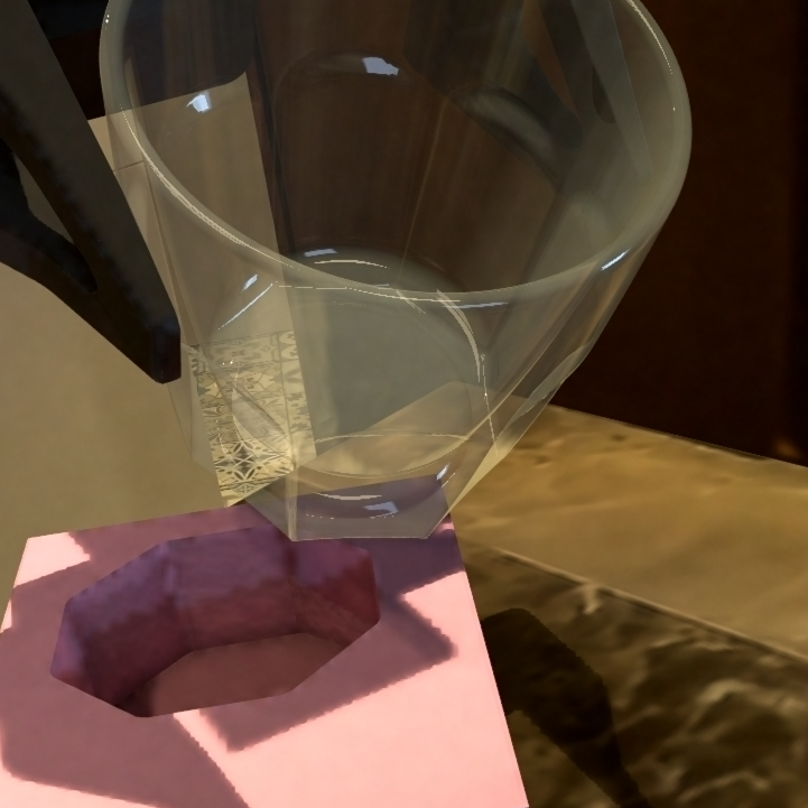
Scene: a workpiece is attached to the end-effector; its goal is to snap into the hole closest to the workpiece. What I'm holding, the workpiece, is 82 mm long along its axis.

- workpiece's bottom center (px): (346, 406)
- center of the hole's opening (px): (218, 610)
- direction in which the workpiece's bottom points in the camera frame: [-0.19, 0.43, 0.88]
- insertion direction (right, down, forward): [0.10, 0.84, 0.53]
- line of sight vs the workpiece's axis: 34°
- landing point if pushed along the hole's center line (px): (383, 625)
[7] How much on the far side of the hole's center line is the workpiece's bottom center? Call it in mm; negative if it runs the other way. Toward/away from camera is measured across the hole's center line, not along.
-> -20
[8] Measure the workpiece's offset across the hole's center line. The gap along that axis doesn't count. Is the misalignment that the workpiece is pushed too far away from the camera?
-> No
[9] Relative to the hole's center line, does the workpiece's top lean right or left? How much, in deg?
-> 9° right
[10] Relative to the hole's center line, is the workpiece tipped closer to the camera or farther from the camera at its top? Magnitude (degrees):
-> 34° closer
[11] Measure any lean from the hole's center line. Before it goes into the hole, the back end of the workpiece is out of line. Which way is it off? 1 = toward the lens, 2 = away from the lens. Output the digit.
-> 1
